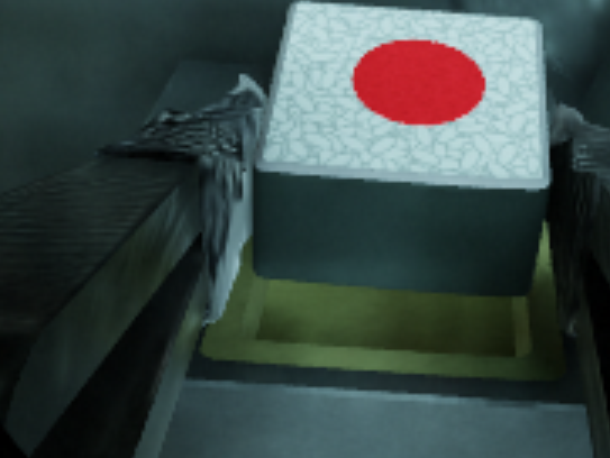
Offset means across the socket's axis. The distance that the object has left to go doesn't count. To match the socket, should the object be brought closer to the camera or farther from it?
Farther
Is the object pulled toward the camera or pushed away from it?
pulled
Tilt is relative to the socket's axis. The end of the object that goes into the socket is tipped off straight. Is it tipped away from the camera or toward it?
away
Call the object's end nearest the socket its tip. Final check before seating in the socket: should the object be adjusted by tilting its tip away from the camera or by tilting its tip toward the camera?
It should be adjusted by tilting its tip 14° toward the camera.
